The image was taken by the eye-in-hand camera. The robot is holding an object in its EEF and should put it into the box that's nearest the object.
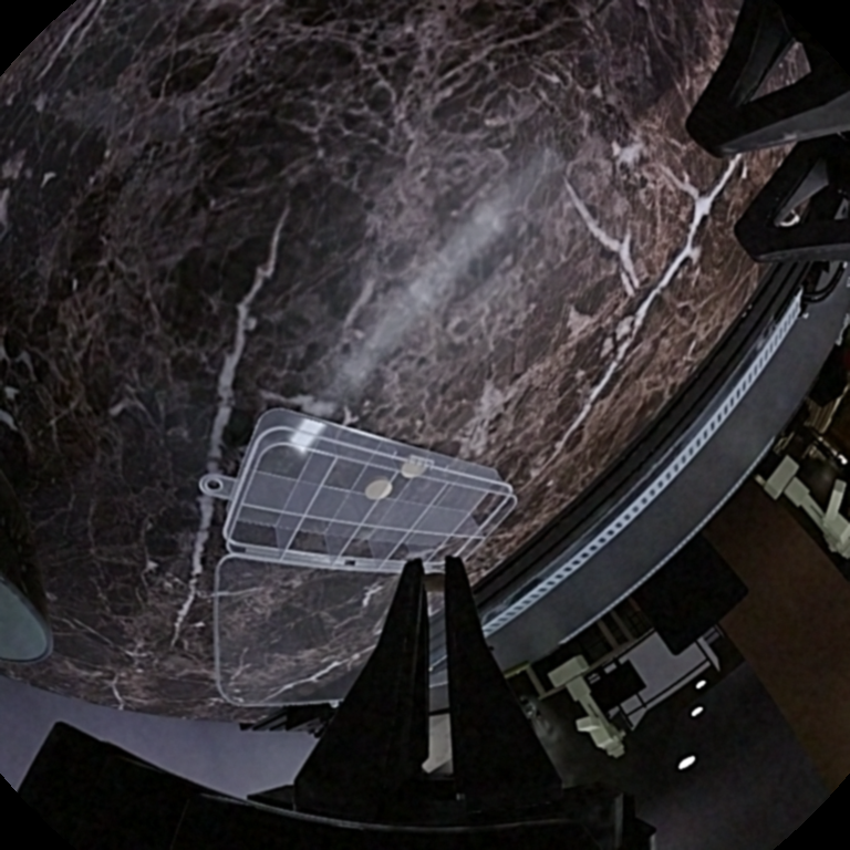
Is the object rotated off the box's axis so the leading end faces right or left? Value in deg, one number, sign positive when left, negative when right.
-21.6
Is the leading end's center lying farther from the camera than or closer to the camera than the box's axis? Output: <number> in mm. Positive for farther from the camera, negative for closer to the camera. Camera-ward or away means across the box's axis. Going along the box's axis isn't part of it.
0
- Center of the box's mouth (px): (404, 503)
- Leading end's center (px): (436, 575)
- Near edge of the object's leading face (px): (432, 568)
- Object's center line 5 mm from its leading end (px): (436, 588)
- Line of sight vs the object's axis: 65.7°
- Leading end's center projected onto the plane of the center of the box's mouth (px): (403, 504)
